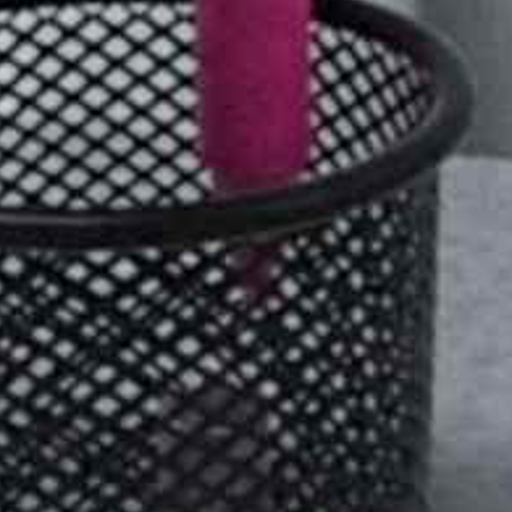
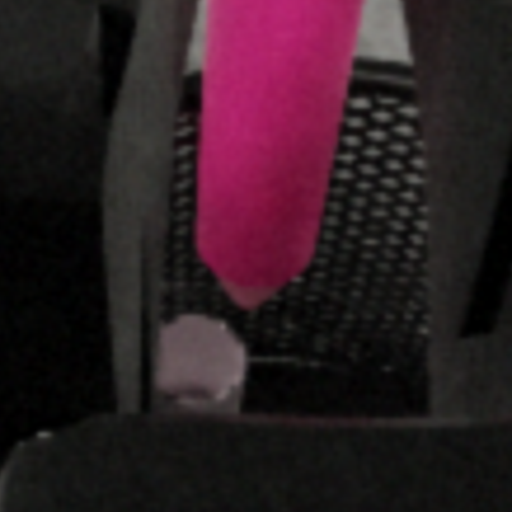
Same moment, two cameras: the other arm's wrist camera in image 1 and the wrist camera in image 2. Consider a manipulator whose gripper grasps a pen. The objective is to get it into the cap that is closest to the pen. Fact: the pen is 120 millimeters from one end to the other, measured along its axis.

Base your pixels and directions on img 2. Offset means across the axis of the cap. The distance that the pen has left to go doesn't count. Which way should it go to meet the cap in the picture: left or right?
Left
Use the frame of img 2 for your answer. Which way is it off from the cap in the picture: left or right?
Right
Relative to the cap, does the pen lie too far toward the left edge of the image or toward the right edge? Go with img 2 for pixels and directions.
It lies too far toward the right edge.
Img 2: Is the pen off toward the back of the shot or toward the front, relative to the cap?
Toward the back
